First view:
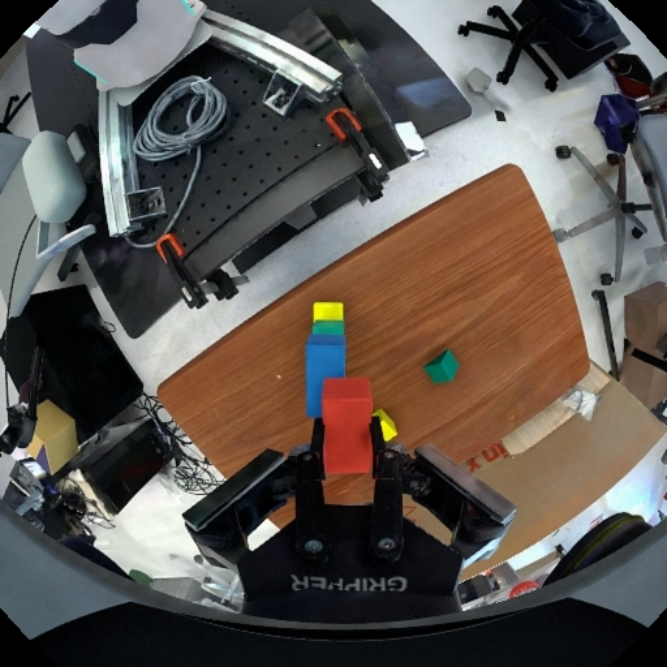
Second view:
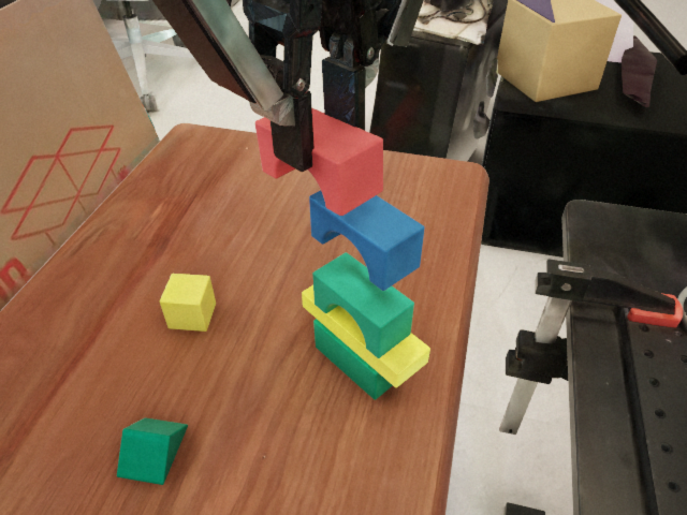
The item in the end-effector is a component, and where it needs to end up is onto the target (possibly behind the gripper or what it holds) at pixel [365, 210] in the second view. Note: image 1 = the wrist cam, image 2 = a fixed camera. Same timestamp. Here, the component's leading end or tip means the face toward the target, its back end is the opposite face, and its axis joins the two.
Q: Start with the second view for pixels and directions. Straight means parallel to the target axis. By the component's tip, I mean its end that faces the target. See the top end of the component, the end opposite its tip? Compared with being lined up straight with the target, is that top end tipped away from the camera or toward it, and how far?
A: Away from the camera, 3 degrees.

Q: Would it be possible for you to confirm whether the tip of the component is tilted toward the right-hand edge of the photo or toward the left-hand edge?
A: It is tilted toward the right-hand edge.

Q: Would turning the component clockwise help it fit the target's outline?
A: Yes.

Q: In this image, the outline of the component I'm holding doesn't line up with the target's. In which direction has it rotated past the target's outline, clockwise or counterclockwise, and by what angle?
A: Counterclockwise, 3°.

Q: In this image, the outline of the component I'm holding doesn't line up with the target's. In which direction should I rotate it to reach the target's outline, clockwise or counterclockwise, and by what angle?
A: Clockwise, 3°.

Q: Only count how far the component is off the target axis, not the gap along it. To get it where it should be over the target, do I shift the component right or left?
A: right
